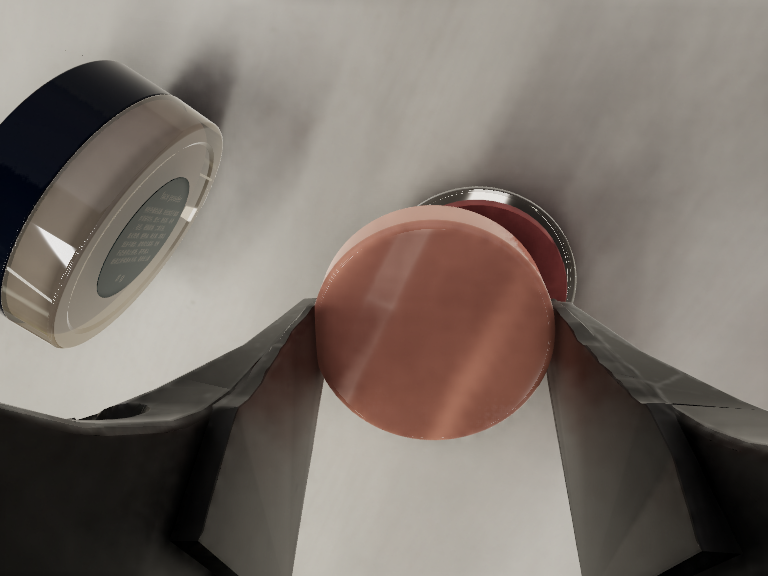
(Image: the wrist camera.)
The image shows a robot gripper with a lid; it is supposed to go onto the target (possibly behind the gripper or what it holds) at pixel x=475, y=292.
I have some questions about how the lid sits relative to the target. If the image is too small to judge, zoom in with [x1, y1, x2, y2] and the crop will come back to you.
[180, 100, 620, 540]
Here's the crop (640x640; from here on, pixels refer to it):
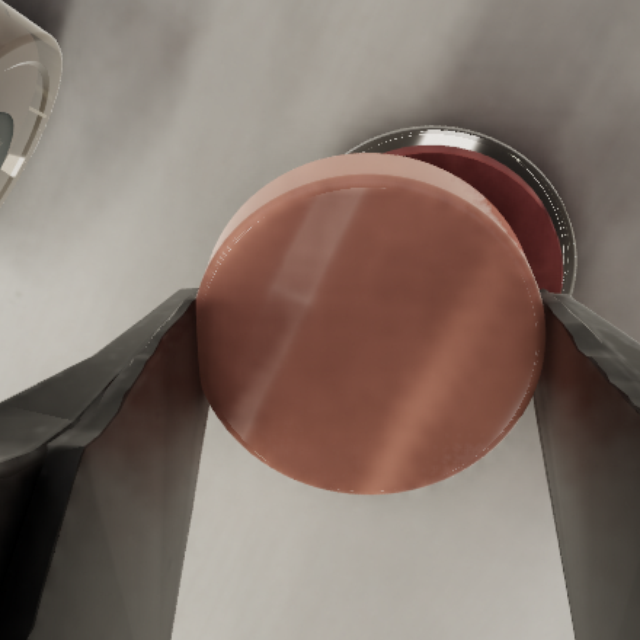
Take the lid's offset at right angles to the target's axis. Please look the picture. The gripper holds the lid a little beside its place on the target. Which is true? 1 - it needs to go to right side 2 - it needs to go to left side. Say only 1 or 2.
1
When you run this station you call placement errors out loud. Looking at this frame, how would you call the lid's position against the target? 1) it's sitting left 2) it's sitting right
1
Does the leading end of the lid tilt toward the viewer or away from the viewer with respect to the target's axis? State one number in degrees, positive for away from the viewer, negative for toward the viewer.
1
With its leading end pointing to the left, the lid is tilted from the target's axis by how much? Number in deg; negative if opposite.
4
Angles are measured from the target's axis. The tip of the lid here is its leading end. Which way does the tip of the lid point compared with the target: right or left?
Left
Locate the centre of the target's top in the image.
(429, 279)
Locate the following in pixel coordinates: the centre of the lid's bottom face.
(365, 314)
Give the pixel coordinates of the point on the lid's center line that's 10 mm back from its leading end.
(366, 339)
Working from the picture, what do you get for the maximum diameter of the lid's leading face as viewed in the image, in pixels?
330
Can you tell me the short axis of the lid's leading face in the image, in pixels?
301
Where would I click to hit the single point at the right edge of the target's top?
(563, 290)
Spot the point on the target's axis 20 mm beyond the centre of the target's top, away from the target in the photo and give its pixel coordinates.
(428, 324)
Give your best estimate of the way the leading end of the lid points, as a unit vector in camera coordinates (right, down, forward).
[0.07, -0.36, 0.93]
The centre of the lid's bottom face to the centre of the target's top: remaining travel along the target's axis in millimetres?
17.4 mm
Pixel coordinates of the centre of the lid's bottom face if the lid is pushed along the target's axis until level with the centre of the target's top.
(372, 275)
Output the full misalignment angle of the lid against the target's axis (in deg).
4
